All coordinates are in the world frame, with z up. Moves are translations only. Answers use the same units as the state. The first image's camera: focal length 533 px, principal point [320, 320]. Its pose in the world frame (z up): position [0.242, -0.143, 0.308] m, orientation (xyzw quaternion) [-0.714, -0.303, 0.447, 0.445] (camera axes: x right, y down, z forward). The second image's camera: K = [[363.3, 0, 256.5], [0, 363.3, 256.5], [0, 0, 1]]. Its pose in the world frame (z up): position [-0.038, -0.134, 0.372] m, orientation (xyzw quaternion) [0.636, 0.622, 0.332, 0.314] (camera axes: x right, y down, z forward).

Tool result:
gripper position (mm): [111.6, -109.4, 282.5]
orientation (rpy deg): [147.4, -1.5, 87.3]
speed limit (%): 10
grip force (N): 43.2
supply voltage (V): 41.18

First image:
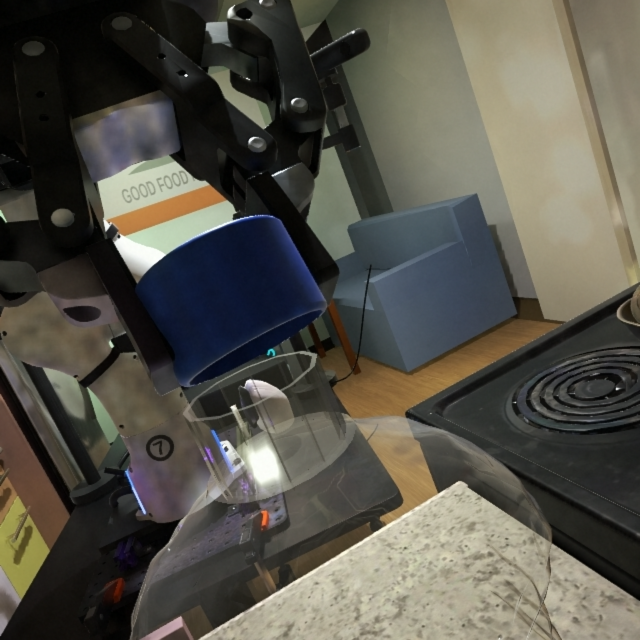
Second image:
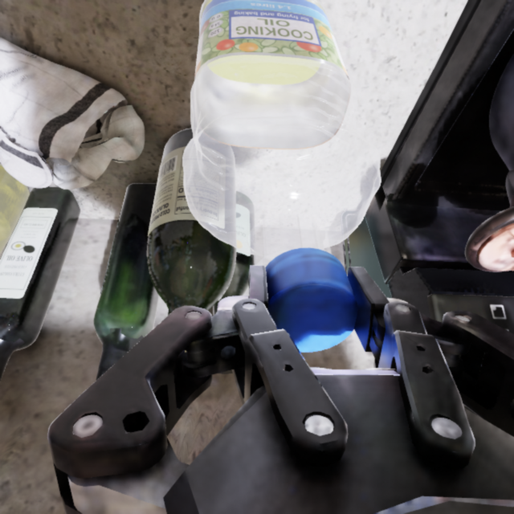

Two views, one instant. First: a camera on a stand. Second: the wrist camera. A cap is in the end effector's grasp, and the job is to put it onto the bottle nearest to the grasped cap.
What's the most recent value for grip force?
43.2 N
